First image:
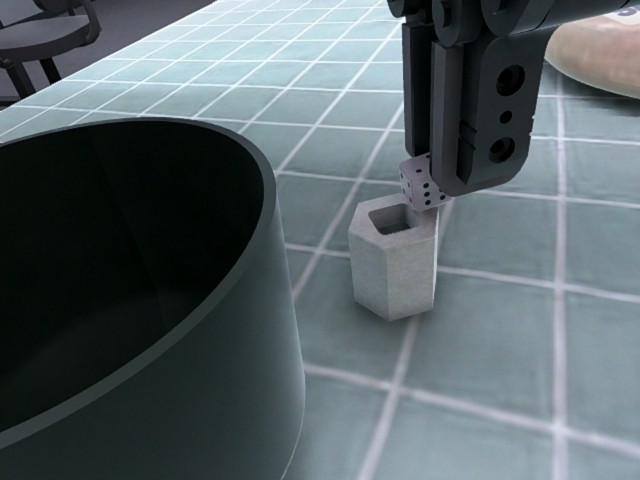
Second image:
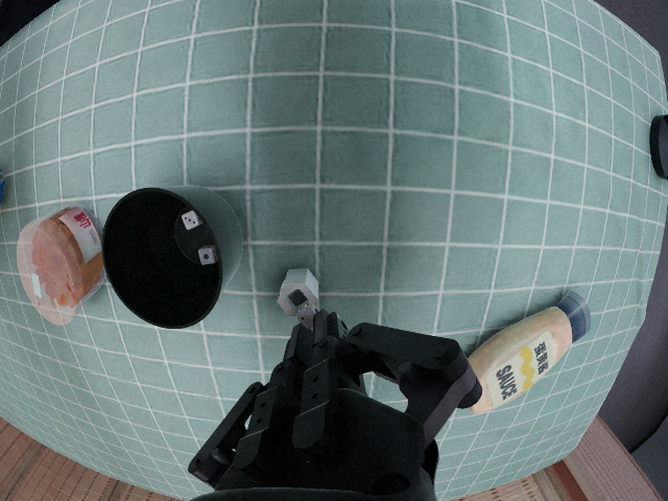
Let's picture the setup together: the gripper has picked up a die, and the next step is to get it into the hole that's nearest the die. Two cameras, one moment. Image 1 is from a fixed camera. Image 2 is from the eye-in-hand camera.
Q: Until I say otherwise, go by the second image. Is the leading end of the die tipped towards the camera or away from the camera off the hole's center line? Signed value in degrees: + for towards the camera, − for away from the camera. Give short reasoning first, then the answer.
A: Leading end at x=310, y=312
10 mm back along its center line: x=308, y=318
If it were straight, that would be at x=309, y=320
The difference has a component of 1.1 px towards the camera
At about 1.43 px/mm, that's 1.1 / 1.43 = 0.8 mm
Its rear end leans asin(0.8 / 10) = 5° that way, so its leading end points away from the camera
=> -5
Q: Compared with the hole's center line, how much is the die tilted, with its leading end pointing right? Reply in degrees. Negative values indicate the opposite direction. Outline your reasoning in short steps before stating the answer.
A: Leading end at x=310, y=312
10 mm back along its center line: x=308, y=318
If it were straight, that would be at x=309, y=320
The difference has a component of 1.3 px left
At about 1.65 px/mm, that's 1.3 / 1.65 = 0.8 mm
Its rear end leans asin(0.8 / 10) = 5° that way, so its leading end points right
=> 5
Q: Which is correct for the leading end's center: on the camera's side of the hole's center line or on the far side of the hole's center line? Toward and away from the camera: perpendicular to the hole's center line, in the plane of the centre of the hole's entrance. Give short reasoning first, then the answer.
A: The second image: leading end at x=310, y=312, hole at x=296, y=300
The first image: leading end at x=427, y=198, hole at x=393, y=218
Let g be the gap along the axis, d the offset away from the second image's camera, and s the offset to the right in the second image
s ≈ 9.4 mm
In the second image it looks 6.0 mm out along the axis: 0.44 g + 0.9 d - 0.05 s = 6.0
In the first image it looks 5.4 mm out along the axis: 0.81 g - 0.23 d + 0.54 s = 5.4
Solving: g = 2.1 mm, d = 6.1 mm
=> far side
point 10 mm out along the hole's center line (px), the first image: x=393, y=187
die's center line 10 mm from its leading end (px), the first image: x=424, y=167
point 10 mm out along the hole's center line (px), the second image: x=295, y=307
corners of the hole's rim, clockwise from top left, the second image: x=283, y=298, x=298, y=288, x=310, y=302, x=295, y=311
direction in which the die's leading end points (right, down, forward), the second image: [0.03, -0.19, 0.98]
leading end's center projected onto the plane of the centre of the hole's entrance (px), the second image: x=310, y=310
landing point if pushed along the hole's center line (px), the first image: x=427, y=204
